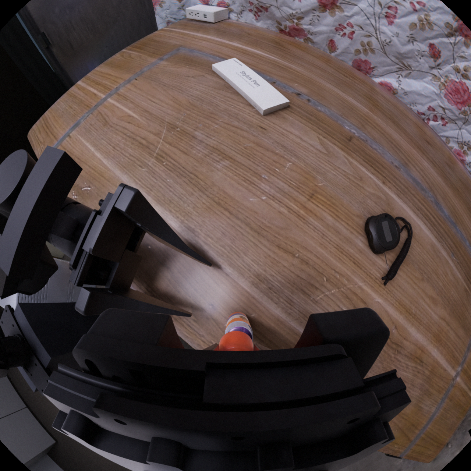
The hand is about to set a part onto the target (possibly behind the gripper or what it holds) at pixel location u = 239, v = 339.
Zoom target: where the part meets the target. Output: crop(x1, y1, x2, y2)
crop(180, 270, 280, 370)
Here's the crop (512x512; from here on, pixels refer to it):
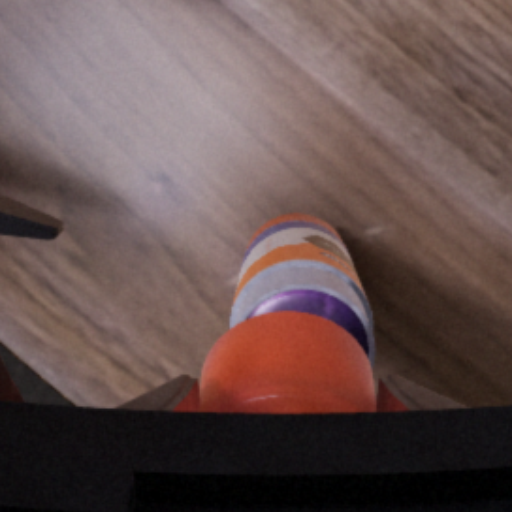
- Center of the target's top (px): (303, 352)
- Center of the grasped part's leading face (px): (286, 385)
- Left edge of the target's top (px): (230, 352)
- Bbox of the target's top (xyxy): [230, 284, 375, 419]
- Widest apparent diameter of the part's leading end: 172 px
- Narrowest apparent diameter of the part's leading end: 143 px
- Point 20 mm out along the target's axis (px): (305, 383)
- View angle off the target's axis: 14°
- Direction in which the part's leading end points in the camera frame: [-0.01, 0.00, 1.00]
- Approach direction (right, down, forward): [0.00, 0.23, 0.97]
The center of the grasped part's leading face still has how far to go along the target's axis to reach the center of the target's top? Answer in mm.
Hard to tell when looking along the axis: roughly 8 to 28 mm. A side view would settle it.
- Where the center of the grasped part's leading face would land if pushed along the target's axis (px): (286, 364)
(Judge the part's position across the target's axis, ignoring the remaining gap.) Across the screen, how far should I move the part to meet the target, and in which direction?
3 mm to the right
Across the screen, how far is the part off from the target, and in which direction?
3 mm to the left
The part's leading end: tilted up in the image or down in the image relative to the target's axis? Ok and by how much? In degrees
Up, 13°
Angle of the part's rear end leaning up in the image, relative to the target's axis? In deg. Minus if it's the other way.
-13
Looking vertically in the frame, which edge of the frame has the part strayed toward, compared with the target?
The bottom edge
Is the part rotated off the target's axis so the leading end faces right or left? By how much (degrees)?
0°
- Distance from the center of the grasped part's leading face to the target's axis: 4 mm
